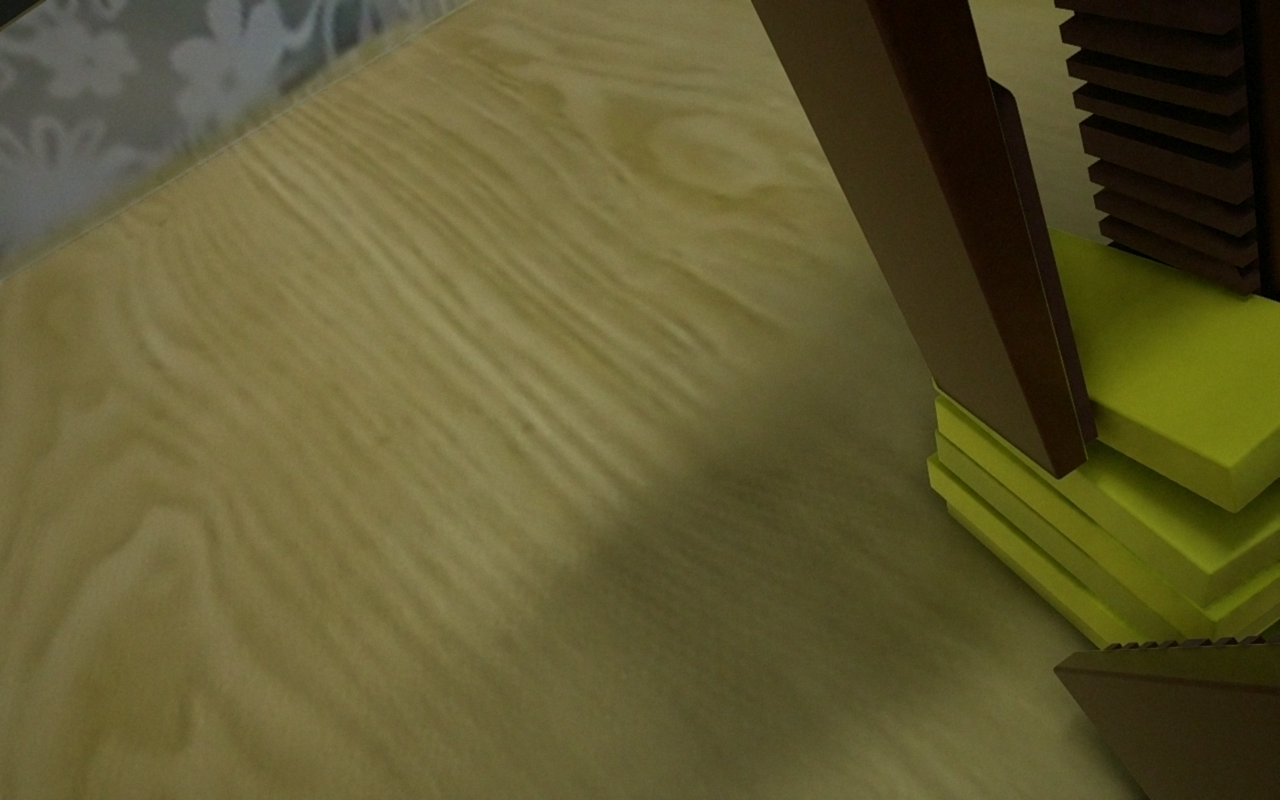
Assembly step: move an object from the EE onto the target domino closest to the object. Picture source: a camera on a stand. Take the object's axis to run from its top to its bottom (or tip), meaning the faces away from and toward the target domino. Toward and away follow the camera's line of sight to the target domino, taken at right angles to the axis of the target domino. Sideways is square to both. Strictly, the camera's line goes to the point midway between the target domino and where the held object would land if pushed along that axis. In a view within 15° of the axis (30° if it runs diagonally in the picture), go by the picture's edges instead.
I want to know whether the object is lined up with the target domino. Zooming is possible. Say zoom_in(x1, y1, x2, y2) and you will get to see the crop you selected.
zoom_in(630, 80, 1280, 730)
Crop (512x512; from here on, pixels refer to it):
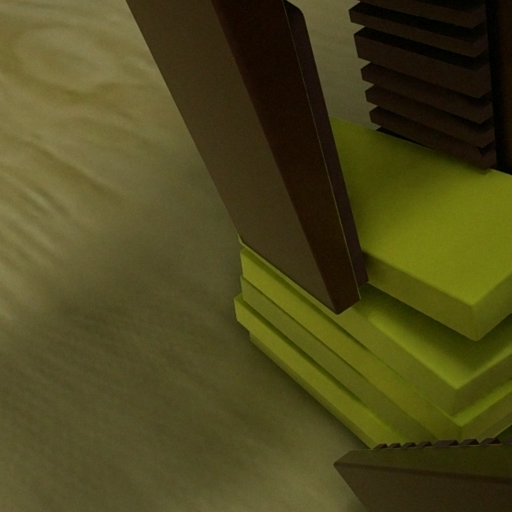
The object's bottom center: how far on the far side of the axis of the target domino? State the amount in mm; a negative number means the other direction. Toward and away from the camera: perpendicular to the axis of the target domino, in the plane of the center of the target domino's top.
0.8
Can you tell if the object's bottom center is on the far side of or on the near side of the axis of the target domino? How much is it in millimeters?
Far side, 0.8 mm
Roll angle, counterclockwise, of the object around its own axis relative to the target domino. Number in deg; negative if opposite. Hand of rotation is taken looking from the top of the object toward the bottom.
4
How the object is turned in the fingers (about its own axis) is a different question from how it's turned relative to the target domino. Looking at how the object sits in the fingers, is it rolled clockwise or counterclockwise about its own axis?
Counterclockwise
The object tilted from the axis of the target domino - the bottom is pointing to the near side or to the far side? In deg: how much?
Near side, 1 degree
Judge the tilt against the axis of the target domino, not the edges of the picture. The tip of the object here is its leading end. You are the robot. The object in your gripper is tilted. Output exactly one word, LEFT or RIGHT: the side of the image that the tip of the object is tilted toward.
RIGHT
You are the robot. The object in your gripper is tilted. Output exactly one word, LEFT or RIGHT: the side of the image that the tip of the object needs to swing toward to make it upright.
LEFT
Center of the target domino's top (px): (381, 255)
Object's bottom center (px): (381, 223)
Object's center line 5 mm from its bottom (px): (376, 199)
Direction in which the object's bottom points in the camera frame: [0.46, 0.67, 0.58]
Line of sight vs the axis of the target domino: 42 degrees
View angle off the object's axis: 45 degrees
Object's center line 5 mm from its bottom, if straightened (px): (383, 199)
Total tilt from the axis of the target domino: 10 degrees
